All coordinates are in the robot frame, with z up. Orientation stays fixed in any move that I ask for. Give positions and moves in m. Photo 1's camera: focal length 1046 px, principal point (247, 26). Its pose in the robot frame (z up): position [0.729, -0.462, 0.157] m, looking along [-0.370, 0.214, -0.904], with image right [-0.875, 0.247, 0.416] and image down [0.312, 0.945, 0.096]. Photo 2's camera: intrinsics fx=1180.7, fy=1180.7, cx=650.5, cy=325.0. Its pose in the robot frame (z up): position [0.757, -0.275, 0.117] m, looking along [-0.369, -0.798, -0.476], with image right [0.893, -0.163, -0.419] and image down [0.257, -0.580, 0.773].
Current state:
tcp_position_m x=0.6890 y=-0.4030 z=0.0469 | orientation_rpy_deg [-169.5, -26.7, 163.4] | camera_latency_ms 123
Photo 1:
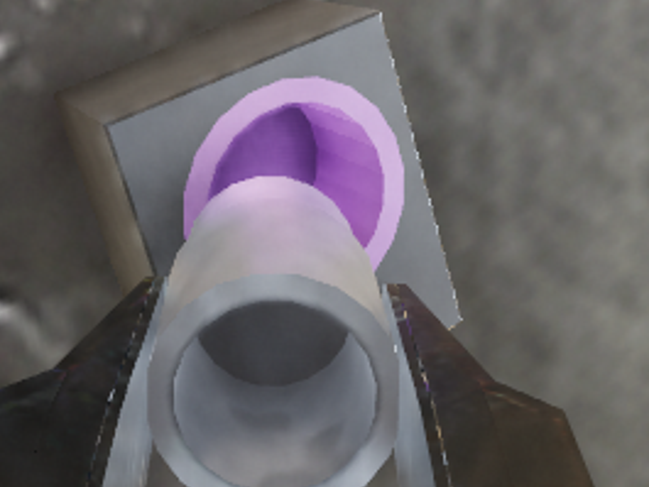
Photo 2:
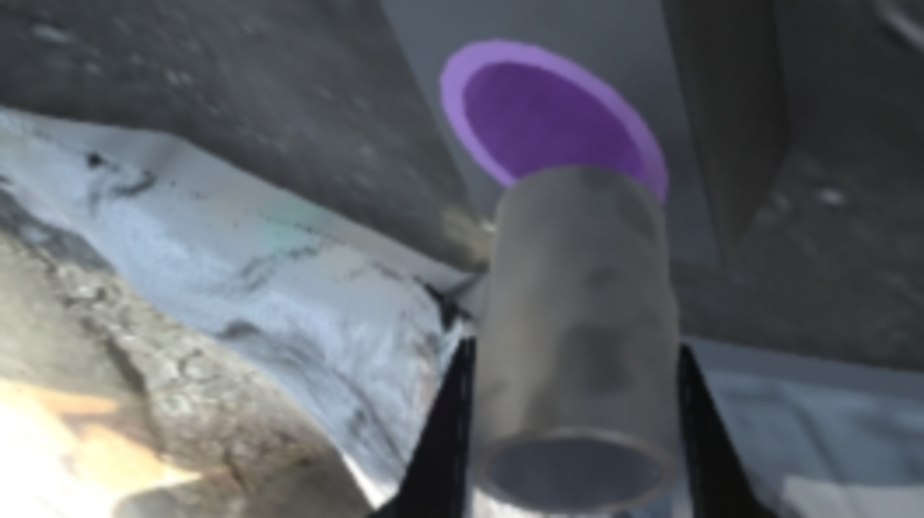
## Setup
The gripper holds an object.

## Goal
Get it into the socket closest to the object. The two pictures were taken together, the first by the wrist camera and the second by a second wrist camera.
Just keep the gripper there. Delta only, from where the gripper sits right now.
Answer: x=0.0000 y=0.0000 z=0.0000
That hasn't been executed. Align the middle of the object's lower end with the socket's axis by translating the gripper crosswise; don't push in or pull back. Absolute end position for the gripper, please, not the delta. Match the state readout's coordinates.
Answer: x=0.6772 y=-0.4036 z=0.0469
